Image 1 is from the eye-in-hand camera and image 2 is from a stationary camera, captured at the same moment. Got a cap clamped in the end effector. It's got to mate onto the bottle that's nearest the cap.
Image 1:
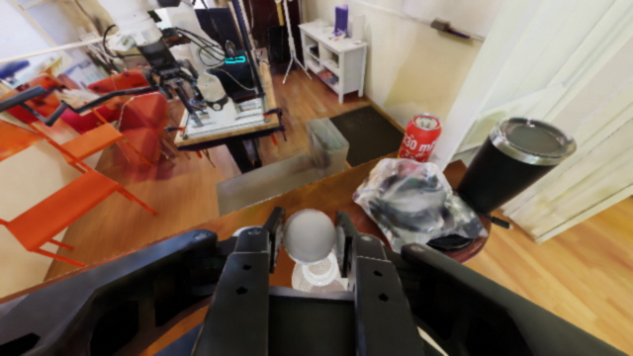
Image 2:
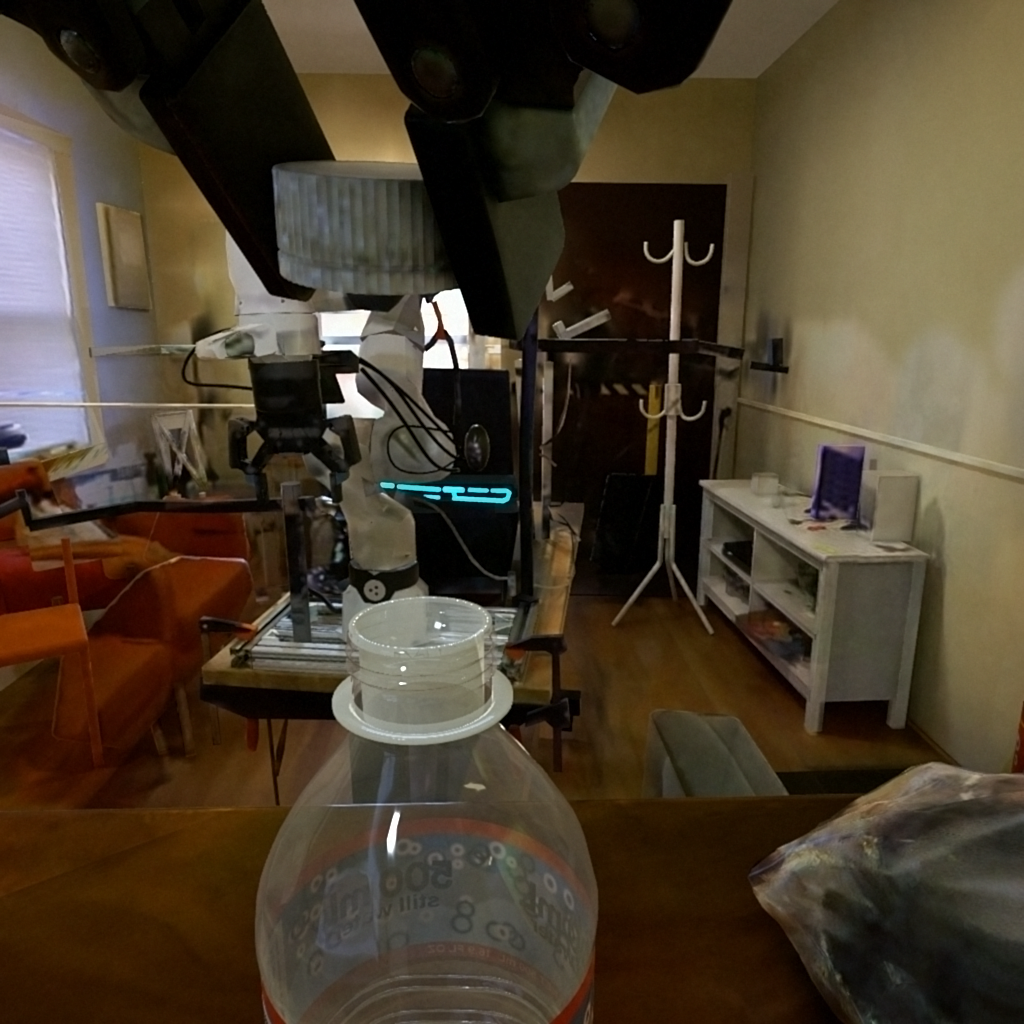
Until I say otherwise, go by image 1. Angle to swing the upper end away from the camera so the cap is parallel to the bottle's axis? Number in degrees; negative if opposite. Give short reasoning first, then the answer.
If it were straight, the cap would be seen about 24° from end-on
It's seen about 10° from end-on
Its upper end leans 24 - 10 = 14° closer to the camera, so its bottom points farther from the camera
=> 14

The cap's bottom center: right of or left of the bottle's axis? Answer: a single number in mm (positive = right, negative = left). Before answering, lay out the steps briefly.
Bottom at (308, 239), bottle at (318, 261)
Gap along the axis ≈ 57.8 mm
Pushed straight on, it lands at (316, 267)
Its miss has a component of 3.9 px left
Scale that way ≈ 1.2 px/mm
Offset = 3.9 / 1.2 = 3.2 mm
=> -3.2

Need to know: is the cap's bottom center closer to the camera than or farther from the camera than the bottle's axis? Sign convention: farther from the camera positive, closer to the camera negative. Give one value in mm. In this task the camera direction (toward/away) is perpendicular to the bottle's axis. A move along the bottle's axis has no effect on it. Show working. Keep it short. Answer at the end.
Image 1: bottom at (308, 239), bottle at (318, 261)
Image 2: bottom at (383, 273), bottle at (421, 620)
Let g be the gap along the axis, d the offset away from image 1's camera, and s the offset to the right in image 1
s ≈ -3.2 mm
In image 1 it looks 13.6 mm out along the axis: 0.31 g + 0.95 d + 0.03 s = 13.6
In image 2 it looks 52.4 mm out along the axis: 0.93 g + 0.36 d - 0.08 s = 52.4
Solving: g = 57.8 mm, d = -4.4 mm
=> -4.4

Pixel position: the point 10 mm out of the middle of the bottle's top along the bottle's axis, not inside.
(317, 257)

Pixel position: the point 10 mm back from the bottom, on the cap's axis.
(309, 235)

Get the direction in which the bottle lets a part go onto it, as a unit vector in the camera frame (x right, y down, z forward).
[0.08, 0.64, 0.76]

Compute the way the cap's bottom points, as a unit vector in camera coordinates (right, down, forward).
[-0.05, 0.45, 0.89]

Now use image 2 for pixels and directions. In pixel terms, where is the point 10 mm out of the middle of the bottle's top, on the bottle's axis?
(419, 565)

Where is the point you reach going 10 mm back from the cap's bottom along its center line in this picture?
(381, 202)

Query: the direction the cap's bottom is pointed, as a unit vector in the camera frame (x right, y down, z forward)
[-0.05, 0.88, 0.48]

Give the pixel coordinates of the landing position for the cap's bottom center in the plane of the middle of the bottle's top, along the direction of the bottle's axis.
(396, 629)
